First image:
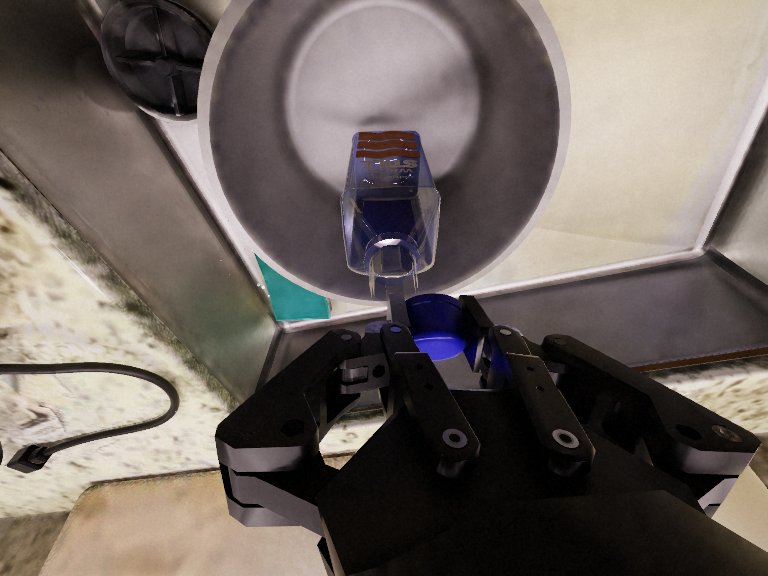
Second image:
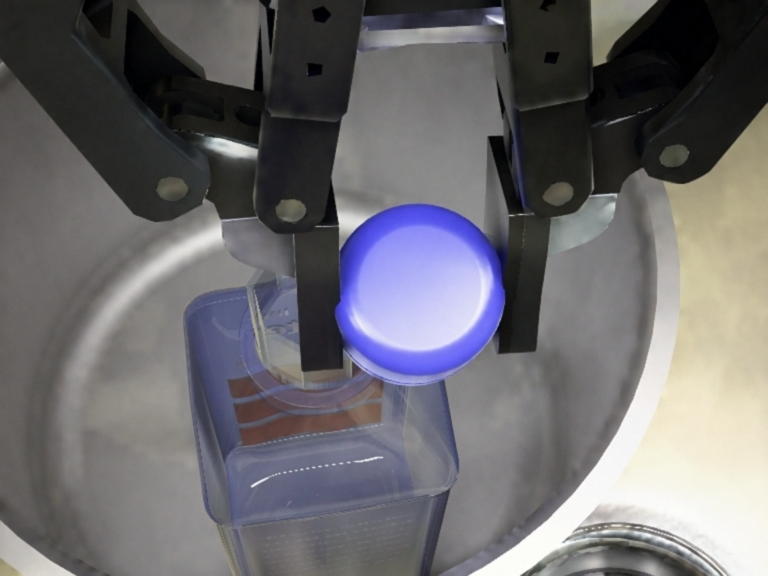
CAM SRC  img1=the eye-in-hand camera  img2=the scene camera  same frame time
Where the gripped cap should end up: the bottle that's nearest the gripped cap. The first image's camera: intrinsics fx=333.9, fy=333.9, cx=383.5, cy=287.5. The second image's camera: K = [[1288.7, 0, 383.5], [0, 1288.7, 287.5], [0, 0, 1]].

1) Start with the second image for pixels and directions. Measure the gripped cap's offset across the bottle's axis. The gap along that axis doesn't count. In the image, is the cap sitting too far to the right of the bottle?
Yes
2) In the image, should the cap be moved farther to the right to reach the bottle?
No
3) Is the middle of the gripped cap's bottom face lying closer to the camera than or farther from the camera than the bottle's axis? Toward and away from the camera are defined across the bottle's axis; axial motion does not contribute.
Closer
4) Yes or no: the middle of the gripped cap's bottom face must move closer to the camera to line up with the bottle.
No
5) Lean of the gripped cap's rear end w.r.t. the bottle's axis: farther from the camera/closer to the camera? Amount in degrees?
Closer, 17 deg
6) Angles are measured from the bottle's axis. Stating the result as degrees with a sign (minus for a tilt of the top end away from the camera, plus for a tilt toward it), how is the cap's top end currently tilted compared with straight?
+17°
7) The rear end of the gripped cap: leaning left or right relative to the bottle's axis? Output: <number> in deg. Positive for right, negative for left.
1
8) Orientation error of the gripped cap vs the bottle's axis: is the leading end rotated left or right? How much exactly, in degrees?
Left, 1 deg
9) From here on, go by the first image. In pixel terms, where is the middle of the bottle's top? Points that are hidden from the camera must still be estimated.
(393, 287)
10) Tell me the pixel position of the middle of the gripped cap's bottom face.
(430, 309)
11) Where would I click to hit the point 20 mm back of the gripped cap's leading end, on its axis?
(432, 346)
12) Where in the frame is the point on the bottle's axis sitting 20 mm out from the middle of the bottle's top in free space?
(395, 315)
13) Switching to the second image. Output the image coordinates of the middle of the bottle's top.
(311, 293)
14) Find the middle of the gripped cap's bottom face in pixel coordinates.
(411, 303)
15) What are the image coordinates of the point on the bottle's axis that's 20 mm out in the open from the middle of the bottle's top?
(308, 247)
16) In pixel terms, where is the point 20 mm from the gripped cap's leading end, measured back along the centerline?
(418, 288)
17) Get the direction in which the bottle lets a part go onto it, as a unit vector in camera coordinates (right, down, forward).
[-0.02, 0.43, 0.90]
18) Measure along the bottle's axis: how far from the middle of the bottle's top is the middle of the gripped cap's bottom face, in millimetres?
7.8 mm
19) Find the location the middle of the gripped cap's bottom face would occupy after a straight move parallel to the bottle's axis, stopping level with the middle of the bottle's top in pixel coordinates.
(409, 319)
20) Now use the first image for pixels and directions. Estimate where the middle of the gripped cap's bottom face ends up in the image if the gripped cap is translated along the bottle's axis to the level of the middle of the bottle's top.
(428, 299)
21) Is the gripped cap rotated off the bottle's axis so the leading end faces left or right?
Right
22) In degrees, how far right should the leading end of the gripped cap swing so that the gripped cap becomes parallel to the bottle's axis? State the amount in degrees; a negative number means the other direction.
-4
